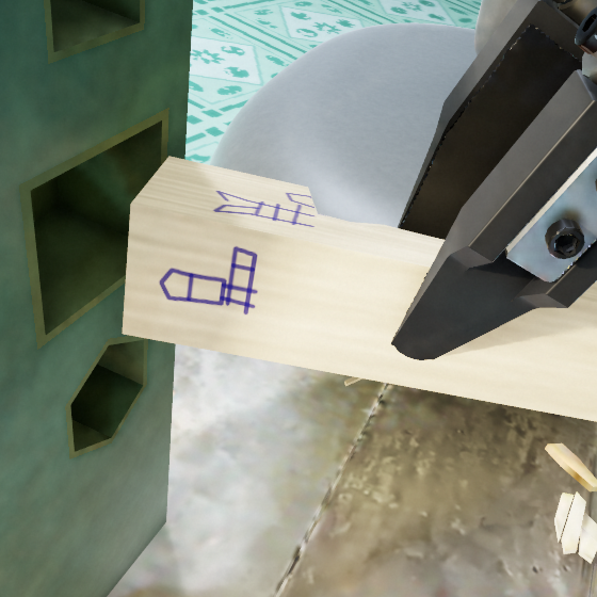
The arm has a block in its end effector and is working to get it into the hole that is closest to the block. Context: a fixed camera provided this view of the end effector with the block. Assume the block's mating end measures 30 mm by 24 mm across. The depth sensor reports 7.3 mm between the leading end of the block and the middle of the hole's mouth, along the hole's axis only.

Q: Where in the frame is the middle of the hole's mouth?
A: (105, 225)
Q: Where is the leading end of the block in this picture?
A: (146, 240)
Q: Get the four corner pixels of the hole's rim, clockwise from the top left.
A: (30, 190), (162, 120), (158, 249), (45, 335)
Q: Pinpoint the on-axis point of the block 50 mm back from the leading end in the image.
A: (406, 293)
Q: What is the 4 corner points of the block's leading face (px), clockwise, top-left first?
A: (169, 156), (159, 268), (122, 333), (130, 203)
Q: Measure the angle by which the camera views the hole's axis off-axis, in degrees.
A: 60 deg
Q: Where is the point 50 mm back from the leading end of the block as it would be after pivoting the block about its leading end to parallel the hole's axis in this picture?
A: (391, 345)
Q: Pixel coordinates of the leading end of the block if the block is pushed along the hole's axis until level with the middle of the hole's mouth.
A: (112, 225)
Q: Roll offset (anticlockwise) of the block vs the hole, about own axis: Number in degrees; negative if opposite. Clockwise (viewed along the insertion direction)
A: -12
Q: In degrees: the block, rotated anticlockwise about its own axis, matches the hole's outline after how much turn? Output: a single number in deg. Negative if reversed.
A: +12
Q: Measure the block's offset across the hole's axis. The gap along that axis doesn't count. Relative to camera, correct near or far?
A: Near
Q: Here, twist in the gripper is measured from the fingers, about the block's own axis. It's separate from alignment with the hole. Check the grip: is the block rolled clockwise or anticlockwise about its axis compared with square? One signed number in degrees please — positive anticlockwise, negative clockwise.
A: -11
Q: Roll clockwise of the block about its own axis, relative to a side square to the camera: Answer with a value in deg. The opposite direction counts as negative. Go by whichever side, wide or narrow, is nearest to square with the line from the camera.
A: -23
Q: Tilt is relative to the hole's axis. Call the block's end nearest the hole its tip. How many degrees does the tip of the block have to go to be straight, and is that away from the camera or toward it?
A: 17°, away from the camera
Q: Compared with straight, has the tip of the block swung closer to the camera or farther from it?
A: closer
